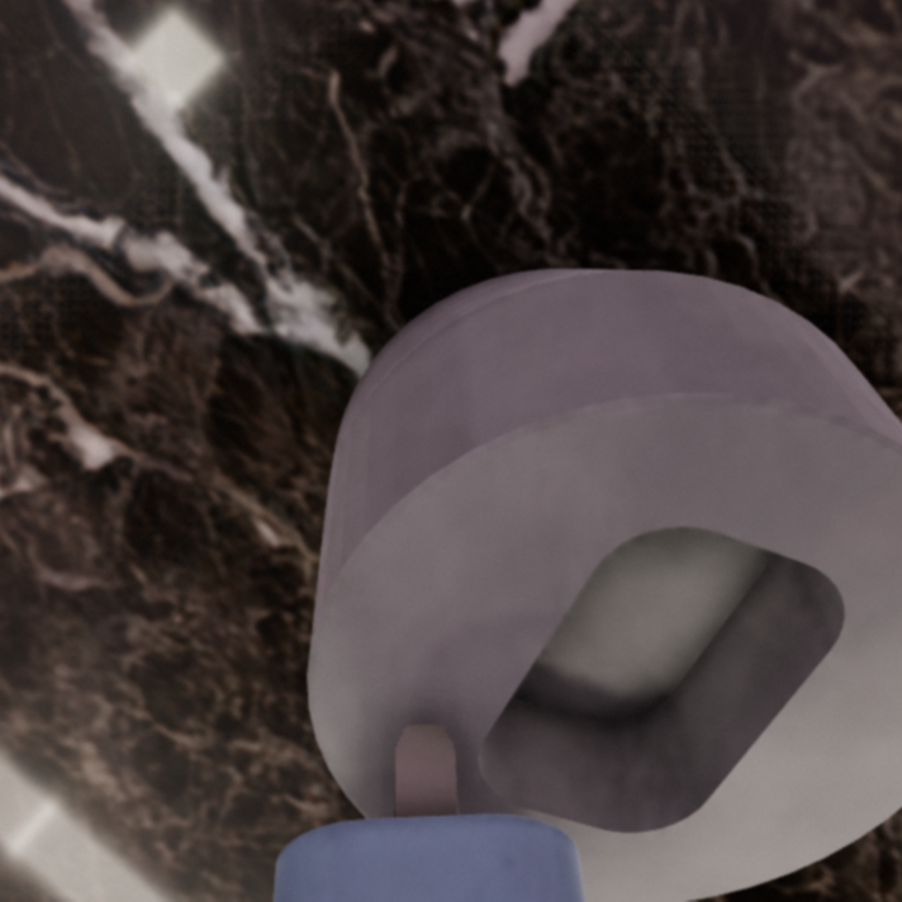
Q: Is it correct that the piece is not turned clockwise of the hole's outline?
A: Yes
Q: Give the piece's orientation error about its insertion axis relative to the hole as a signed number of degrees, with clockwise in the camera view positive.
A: -25°
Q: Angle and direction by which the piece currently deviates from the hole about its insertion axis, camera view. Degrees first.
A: 25° counterclockwise
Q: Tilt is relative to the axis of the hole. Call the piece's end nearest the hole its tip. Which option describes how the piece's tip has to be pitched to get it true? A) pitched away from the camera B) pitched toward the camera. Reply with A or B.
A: A
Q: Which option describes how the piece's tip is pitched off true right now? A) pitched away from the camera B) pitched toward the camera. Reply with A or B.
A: B
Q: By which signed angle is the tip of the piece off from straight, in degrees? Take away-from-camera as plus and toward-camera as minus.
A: -13°
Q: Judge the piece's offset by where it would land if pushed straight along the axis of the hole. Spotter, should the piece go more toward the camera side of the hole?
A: Yes
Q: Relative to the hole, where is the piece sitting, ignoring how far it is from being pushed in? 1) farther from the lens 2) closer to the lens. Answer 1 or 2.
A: 1
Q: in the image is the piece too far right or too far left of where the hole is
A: too far left
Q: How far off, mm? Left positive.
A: 26.0 mm
